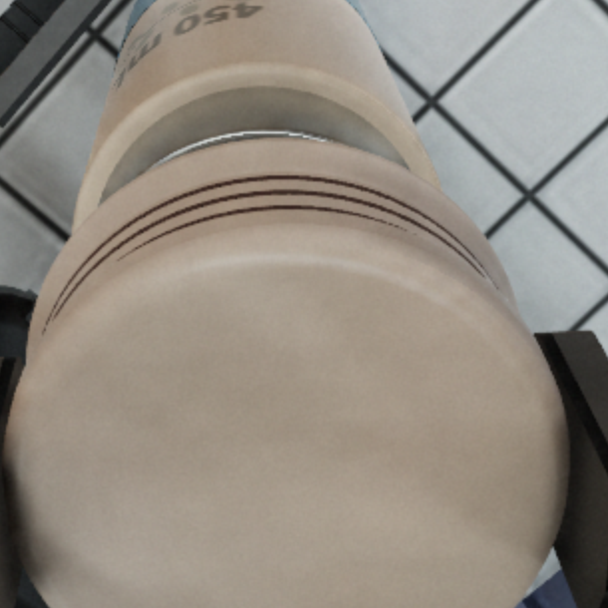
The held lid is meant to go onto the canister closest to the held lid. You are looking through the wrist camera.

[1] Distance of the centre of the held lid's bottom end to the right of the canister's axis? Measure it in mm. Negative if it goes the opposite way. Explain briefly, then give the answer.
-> Leading end at (274,370), canister at (264,307)
Gap along the axis ≈ 31.8 mm
Pushed straight on, it lands at (267,280)
Its miss has a component of 4.6 px to the right
Scale that way ≈ 6.56 px/mm
Offset = 4.6 / 6.56 = 0.7 mm
Answer: +0.7
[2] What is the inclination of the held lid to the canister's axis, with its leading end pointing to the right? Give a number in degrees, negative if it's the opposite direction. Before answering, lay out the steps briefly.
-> Leading end at (274,370)
30 mm back along its center line: (287,498)
If it were straight, that would be at (283,485)
The difference has a component of 2.8 px to the right
At about 8.91 px/mm, that's 2.8 / 8.91 = 0.3 mm
Its back end leans asin(0.3 / 30) = 1° that way, so its leading end points to the left
Answer: -1
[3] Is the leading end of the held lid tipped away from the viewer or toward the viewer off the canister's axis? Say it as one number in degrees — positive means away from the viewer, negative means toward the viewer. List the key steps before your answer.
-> Leading end at (274,370)
30 mm back along its center line: (287,498)
If it were straight, that would be at (283,485)
The difference has a component of 13.6 px away from the viewer
At about 7.74 px/mm, that's 13.6 / 7.74 = 1.8 mm
Its back end leans asin(1.8 / 30) = 3° that way, so its leading end points toward the viewer
Answer: -3
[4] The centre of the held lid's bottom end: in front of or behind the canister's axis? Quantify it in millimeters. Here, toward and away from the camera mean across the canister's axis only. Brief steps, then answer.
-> Leading end at (274,370), canister at (264,307)
Gap along the axis ≈ 31.8 mm
Pushed straight on, it lands at (267,280)
Its miss has a component of 27.4 px toward the viewer
Scale that way ≈ 6.06 px/mm
Offset = 27.4 / 6.06 = 4.5 mm
Answer: 4.5 mm in front
